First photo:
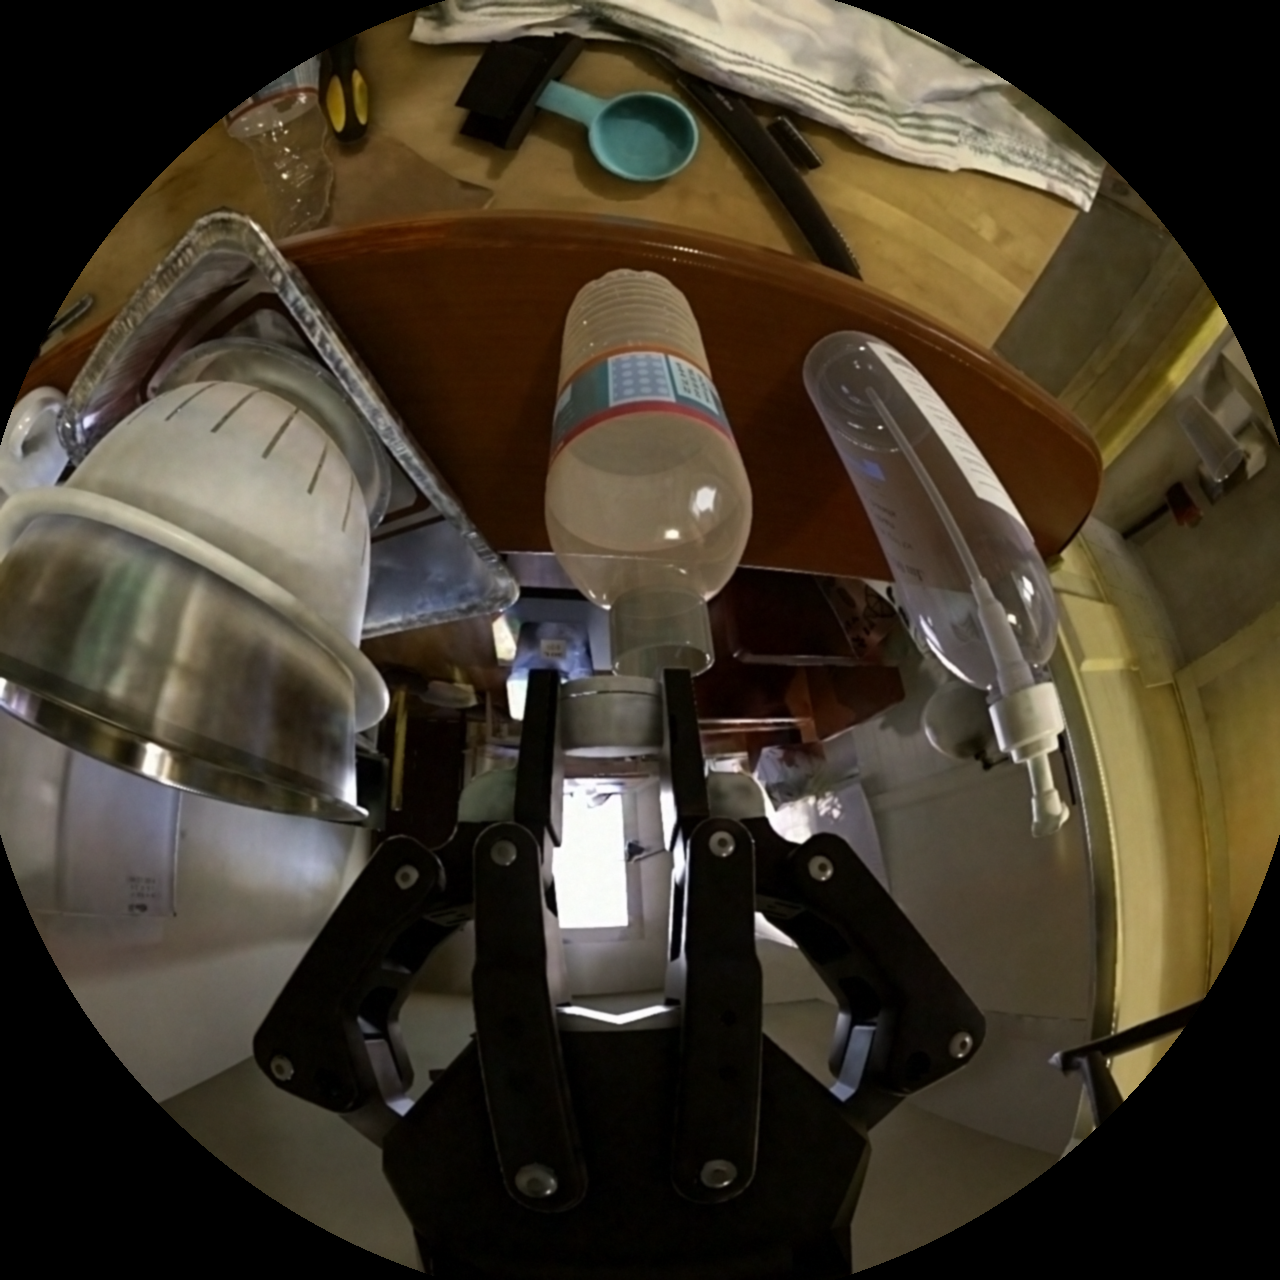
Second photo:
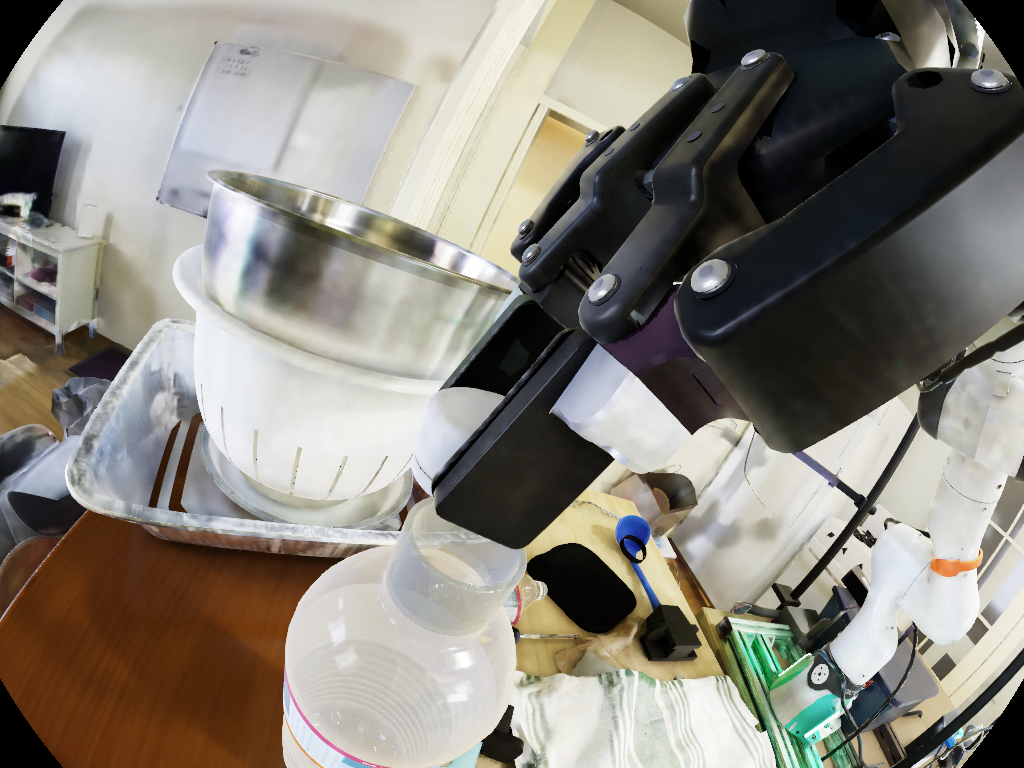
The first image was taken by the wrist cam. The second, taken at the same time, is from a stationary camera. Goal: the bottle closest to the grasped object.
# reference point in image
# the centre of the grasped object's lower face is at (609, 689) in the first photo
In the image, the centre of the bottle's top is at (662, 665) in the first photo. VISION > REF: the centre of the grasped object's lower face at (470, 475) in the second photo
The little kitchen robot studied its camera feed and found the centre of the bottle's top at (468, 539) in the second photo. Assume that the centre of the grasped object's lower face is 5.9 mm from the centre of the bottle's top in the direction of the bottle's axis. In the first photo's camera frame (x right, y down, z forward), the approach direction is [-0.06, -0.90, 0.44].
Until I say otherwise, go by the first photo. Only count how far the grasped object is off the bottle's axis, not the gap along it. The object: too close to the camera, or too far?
Too close

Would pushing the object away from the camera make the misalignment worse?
No

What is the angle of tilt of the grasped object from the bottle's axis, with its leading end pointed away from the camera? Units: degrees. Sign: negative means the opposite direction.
-6

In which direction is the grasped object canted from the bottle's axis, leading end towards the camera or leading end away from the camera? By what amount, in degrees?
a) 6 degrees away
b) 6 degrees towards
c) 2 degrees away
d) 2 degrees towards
b
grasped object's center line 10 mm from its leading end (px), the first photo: (611, 729)
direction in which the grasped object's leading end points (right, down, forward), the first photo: [-0.04, -0.94, 0.34]
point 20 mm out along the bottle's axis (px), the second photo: (511, 461)
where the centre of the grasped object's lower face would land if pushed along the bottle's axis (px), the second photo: (460, 495)
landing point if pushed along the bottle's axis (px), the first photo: (609, 666)
